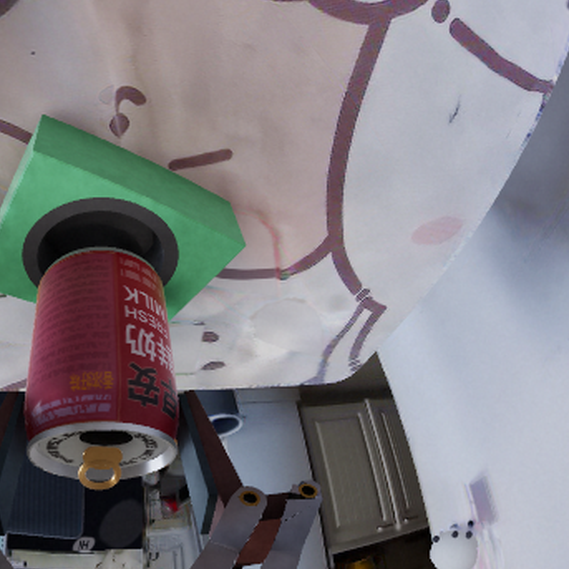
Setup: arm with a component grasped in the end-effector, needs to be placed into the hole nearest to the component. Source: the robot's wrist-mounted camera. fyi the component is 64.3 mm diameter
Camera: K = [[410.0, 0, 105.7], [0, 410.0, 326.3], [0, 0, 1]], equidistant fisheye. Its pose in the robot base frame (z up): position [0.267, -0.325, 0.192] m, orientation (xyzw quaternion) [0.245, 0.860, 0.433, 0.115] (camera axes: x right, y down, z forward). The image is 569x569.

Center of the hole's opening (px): [100, 261]
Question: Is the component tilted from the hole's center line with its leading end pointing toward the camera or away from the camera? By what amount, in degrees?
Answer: 1.7 deg away
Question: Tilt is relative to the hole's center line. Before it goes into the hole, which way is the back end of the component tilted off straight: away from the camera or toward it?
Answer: The back end is tilted 1.7° toward the camera.
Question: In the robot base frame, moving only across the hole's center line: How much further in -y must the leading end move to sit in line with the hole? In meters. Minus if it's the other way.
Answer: 0.009
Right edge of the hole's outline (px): [163, 261]
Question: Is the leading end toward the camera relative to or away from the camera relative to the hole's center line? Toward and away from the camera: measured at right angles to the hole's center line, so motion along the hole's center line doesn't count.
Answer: Away
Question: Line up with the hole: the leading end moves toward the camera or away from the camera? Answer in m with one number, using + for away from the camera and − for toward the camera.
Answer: -0.010
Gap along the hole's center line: 0.013 m
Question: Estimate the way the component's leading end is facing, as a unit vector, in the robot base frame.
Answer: [0.01, 0.03, -1.00]
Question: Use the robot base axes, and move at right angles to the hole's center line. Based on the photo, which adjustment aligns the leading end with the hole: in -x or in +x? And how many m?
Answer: 0.005 m -x
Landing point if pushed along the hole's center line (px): [100, 274]
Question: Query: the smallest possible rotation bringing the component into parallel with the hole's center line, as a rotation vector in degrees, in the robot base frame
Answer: [-2, 1, 0]
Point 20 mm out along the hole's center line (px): [100, 290]
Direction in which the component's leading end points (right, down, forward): [-0.01, -0.78, 0.62]
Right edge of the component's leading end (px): [160, 292]
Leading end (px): [100, 292]
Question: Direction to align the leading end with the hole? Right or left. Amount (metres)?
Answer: 0.000 m
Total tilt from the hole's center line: 1.7 deg
